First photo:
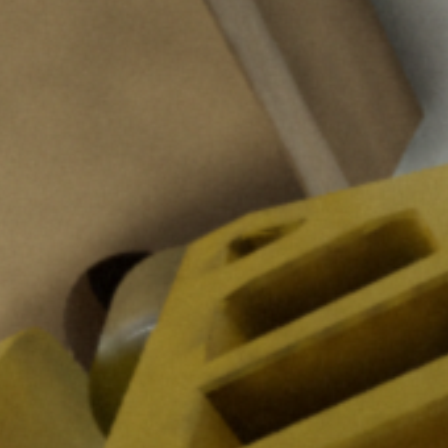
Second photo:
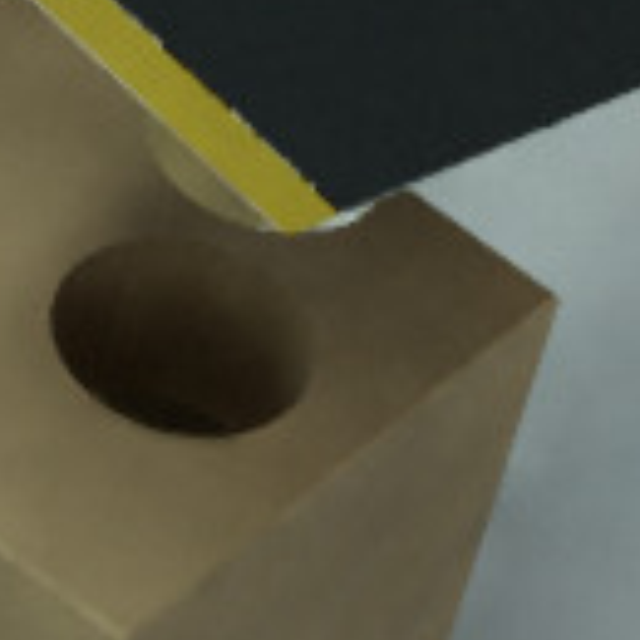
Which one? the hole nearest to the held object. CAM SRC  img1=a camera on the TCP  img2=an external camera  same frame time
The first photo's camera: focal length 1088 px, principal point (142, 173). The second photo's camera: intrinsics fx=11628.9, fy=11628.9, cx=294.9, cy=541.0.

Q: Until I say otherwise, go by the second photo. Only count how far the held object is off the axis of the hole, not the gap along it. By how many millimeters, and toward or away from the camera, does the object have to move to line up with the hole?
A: 7.6 mm toward the camera.

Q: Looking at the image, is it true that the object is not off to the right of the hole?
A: No
